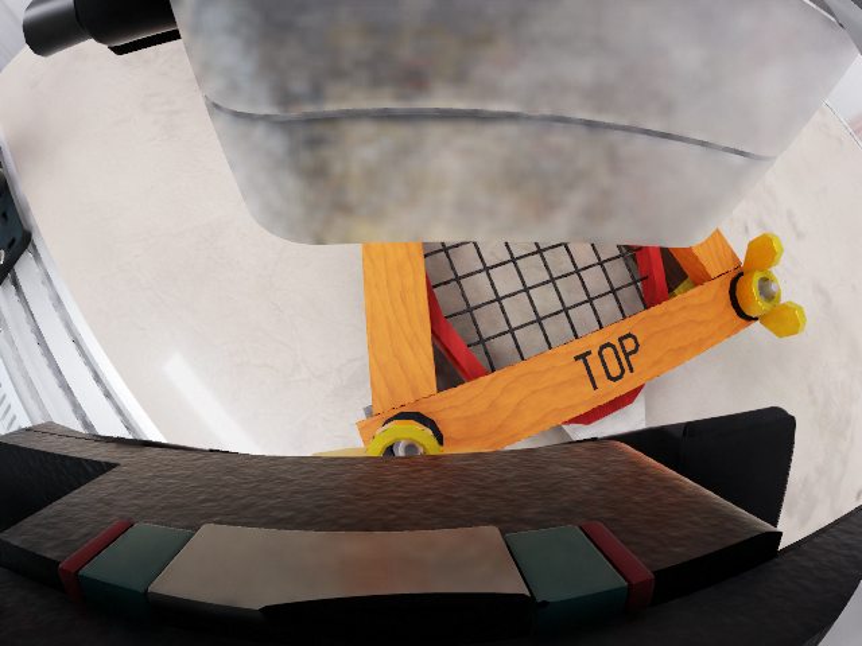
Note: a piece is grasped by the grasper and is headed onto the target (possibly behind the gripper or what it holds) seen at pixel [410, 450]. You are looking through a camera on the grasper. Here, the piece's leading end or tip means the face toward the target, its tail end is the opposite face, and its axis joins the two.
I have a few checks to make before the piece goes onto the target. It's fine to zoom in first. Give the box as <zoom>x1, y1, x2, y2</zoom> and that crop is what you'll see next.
<zoom>350, 380, 490, 520</zoom>
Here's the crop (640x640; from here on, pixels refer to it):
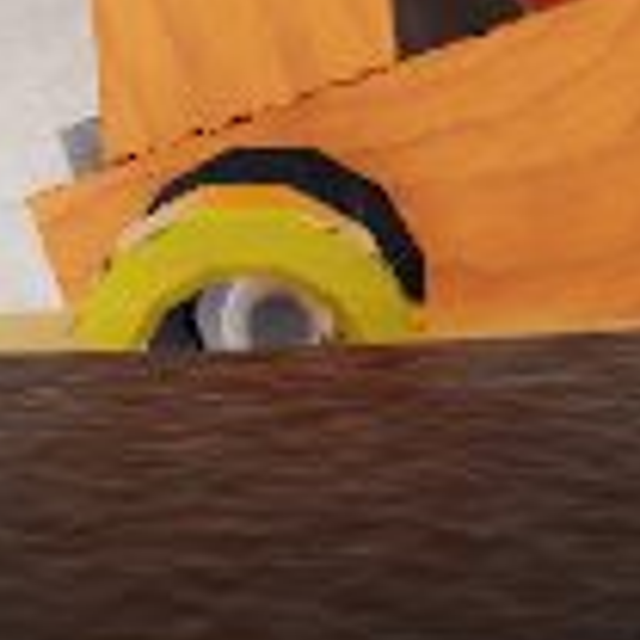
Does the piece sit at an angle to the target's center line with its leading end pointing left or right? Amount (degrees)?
Unclear from this view: somewhere between 28° left and 19° right. I'd look again from closer, or from another side.
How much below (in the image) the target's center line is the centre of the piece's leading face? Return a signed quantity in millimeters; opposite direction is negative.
0
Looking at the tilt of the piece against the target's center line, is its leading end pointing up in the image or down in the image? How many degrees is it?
Unclear from this view: somewhere between 36° up and 11° down. A closer look or another angle would help.
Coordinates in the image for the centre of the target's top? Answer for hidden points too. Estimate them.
x=277, y=326
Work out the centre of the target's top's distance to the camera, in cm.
14.2 cm
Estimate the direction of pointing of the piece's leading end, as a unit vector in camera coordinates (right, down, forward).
[-0.07, 0.13, 0.99]
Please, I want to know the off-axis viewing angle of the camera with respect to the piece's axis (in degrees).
10°
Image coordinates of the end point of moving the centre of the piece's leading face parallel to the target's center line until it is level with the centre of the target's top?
x=247, y=332
